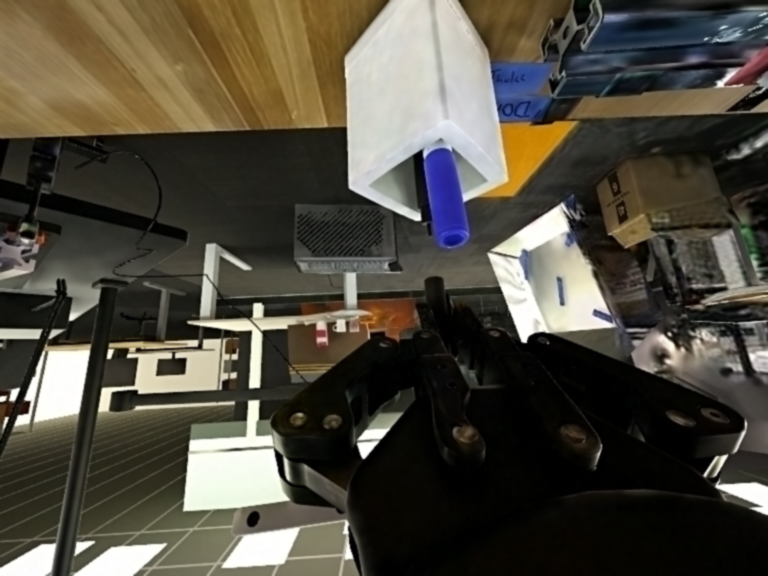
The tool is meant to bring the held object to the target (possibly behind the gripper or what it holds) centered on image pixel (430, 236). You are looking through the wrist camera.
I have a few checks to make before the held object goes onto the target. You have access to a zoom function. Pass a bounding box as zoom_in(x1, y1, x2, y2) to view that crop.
zoom_in(380, 210, 510, 340)
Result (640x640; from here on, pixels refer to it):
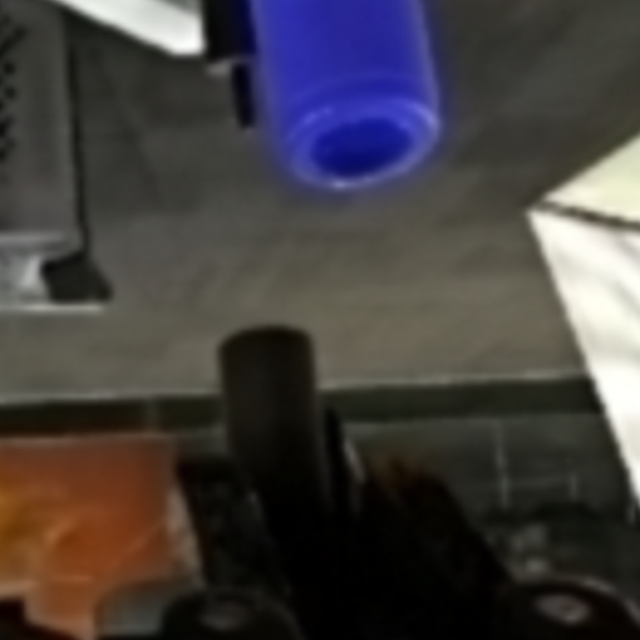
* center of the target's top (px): (246, 129)
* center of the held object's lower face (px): (265, 345)
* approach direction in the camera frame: [-0.05, -0.97, 0.22]
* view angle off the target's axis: 68°
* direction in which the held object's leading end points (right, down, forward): [-0.02, -0.92, 0.39]
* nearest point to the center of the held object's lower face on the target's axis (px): (265, 344)
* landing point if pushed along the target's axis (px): (245, 129)
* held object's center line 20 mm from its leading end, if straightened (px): (278, 497)

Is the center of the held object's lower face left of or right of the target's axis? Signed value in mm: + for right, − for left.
-0.1

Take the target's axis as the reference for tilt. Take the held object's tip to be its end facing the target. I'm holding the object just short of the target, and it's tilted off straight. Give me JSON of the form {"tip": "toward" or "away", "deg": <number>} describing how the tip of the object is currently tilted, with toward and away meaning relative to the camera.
{"tip": "away", "deg": 10}

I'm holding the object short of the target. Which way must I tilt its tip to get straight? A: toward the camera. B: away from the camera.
A

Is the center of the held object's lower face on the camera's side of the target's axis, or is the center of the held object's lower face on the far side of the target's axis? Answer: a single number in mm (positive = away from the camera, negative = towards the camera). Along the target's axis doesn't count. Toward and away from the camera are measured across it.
0.2

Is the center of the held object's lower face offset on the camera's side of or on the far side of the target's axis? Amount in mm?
0.2 mm to the far side
